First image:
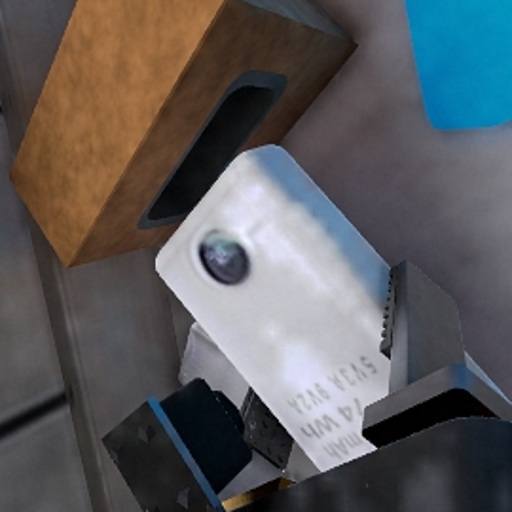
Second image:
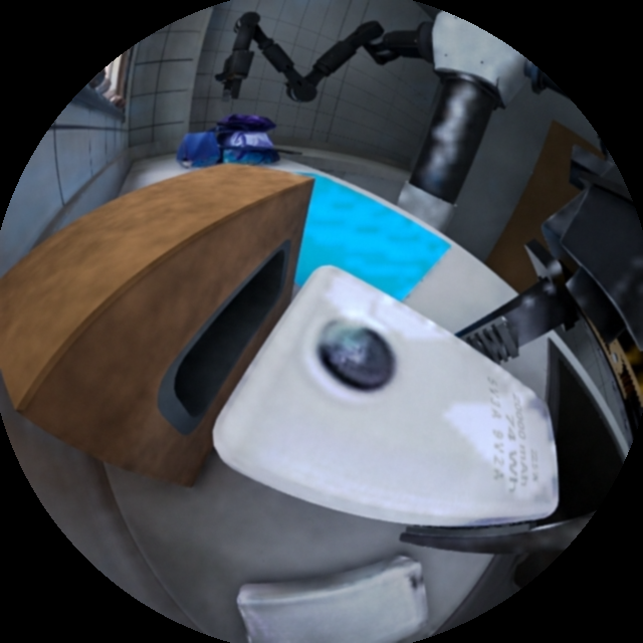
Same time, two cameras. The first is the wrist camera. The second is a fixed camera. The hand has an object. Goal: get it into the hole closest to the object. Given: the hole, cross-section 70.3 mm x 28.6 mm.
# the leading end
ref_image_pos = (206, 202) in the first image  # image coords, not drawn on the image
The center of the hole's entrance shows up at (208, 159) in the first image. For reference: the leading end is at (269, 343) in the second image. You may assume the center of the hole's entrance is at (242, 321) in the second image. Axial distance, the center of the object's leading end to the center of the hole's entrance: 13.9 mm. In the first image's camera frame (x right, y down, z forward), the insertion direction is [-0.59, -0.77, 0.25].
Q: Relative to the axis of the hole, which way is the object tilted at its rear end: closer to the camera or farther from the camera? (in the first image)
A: farther
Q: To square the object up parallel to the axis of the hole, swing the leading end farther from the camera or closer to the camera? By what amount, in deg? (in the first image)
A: 8 deg farther
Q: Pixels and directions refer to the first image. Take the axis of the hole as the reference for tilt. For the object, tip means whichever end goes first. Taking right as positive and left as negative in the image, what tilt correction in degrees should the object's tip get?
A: 3°
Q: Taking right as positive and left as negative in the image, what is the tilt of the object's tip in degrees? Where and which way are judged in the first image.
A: -3°
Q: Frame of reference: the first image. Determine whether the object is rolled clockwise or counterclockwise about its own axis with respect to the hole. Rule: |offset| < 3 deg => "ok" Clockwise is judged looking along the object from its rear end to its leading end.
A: ok
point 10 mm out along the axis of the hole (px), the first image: (223, 178)
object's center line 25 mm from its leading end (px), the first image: (249, 252)
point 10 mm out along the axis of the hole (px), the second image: (268, 332)
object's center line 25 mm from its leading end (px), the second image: (346, 382)
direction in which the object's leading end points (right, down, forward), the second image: [-0.89, -0.46, -0.03]
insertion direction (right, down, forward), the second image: [-0.94, -0.35, 0.04]
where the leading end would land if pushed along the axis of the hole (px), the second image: (228, 326)
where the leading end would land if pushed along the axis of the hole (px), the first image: (186, 176)
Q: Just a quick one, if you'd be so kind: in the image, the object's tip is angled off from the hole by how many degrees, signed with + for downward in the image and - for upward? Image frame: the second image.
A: -7°
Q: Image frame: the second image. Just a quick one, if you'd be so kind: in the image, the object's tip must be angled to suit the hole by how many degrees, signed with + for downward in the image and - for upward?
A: +7°
